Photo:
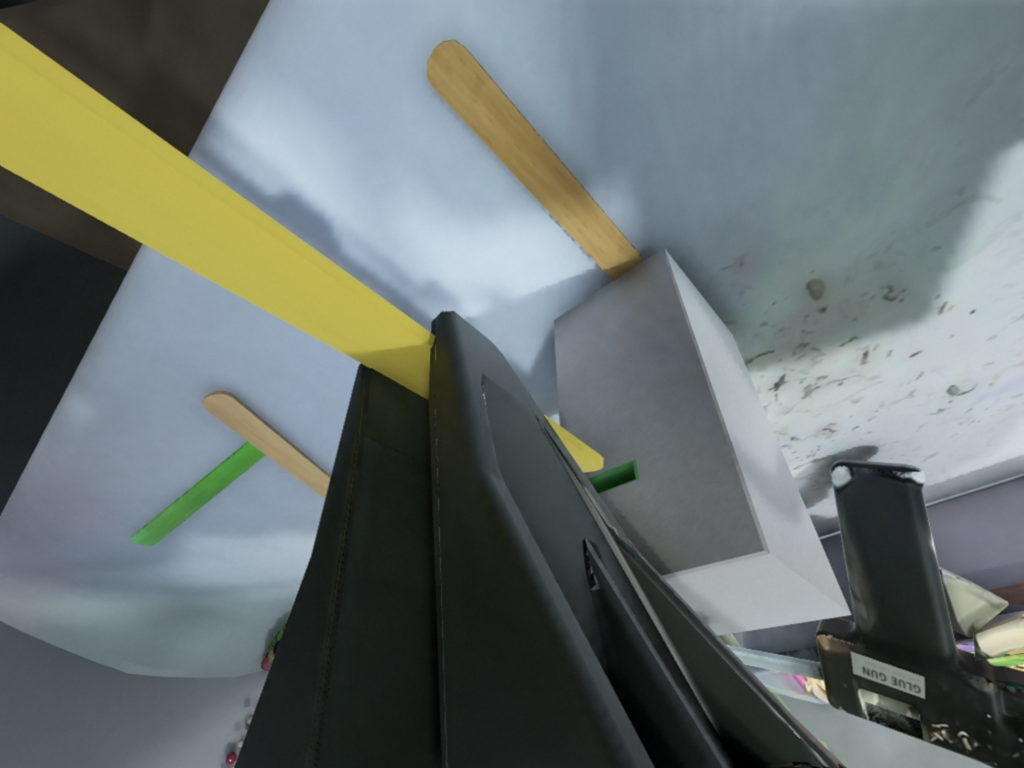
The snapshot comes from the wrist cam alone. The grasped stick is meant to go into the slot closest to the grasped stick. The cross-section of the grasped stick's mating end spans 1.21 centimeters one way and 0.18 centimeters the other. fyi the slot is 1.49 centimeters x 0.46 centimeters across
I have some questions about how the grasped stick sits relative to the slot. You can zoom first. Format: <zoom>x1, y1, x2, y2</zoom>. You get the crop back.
<zoom>520, 410, 650, 540</zoom>
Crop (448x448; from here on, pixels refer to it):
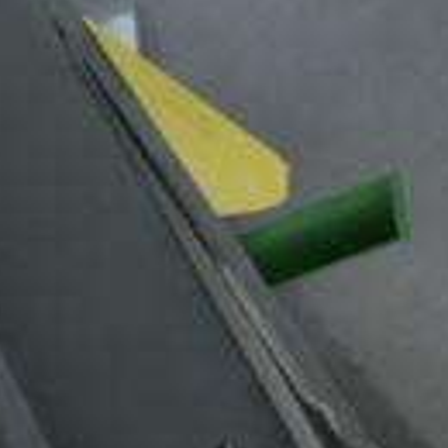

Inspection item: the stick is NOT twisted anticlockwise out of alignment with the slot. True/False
True

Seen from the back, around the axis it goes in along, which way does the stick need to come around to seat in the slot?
Counterclockwise

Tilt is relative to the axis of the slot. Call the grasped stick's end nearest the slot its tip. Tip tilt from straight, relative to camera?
12° away from the camera.

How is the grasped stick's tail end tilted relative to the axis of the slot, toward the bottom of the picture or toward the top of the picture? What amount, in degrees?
down, 1 degree
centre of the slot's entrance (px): [298, 244]
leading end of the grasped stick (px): [230, 200]
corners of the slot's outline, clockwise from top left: [207, 250], [388, 176], [399, 238], [212, 309]
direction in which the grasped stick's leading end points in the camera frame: [0.58, 0.42, 0.70]
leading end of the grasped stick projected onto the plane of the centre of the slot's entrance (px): [297, 243]
